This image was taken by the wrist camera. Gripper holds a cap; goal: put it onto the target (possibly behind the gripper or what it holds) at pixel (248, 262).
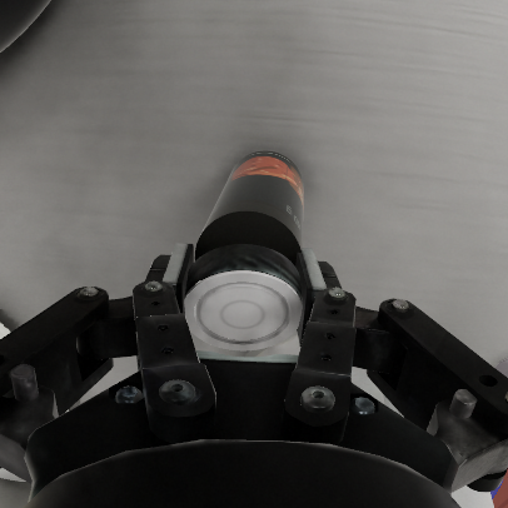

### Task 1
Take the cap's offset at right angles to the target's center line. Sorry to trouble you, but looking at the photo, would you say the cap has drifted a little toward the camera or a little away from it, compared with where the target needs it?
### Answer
away
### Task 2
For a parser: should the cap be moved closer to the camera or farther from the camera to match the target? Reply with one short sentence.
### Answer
It should be moved closer to the camera.
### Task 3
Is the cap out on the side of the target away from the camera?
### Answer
Yes
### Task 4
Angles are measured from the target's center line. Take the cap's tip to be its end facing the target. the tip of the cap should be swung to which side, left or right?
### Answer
right
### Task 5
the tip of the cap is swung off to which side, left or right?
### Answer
left
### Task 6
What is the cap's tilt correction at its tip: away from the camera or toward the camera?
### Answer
The tip needs 15° away from the camera.
